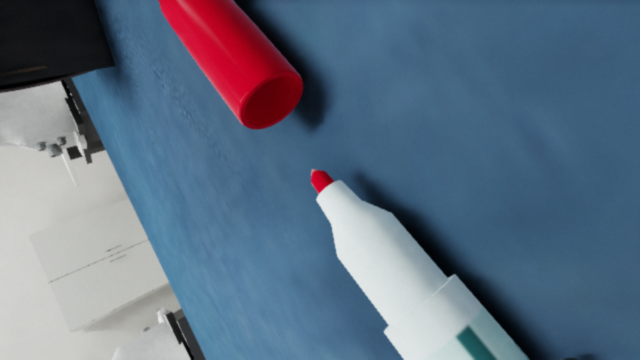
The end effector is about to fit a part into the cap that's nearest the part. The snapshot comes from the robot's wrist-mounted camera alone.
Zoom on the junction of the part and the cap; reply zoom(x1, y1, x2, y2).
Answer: zoom(170, 50, 430, 310)
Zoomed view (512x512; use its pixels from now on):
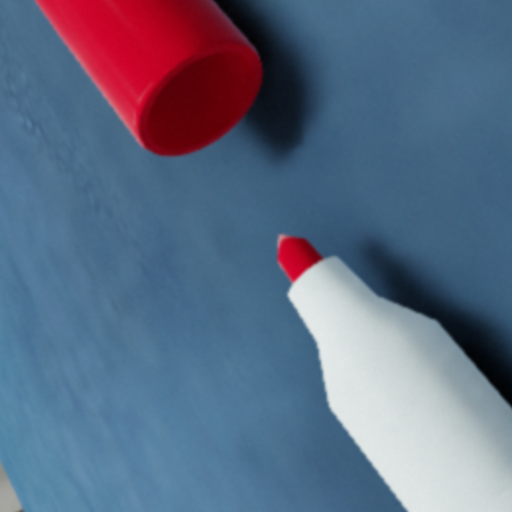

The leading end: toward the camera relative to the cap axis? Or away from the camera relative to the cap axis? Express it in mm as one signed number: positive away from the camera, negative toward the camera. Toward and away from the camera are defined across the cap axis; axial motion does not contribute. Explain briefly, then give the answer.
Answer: Leading end at [279, 234], cap at [202, 103]
Gap along the axis ≈ 16.7 mm
Pushed straight in, it lands at [198, 132]
Its miss has a component of 20.4 px away from the camera
Scale that way ≈ 4.84 px/mm
Offset = 20.4 / 4.84 = 4.2 mm
Final answer: 4.2

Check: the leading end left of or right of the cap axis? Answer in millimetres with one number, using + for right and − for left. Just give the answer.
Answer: -2.5

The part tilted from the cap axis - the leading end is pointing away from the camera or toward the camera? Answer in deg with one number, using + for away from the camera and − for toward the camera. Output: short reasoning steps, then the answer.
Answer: If it were straight, the part would be seen about 68° from end-on
It's seen about 67° from end-on
Its tail end leans 68 - 67 = 1° toward the camera, so its leading end points away from the camera
Final answer: 1

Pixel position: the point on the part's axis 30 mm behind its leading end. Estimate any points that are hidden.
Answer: [458, 458]

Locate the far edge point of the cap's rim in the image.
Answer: [223, 130]

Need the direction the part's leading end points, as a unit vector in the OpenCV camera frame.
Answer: [-0.59, -0.73, 0.35]

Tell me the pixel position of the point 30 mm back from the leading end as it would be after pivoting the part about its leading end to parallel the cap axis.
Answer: [456, 460]
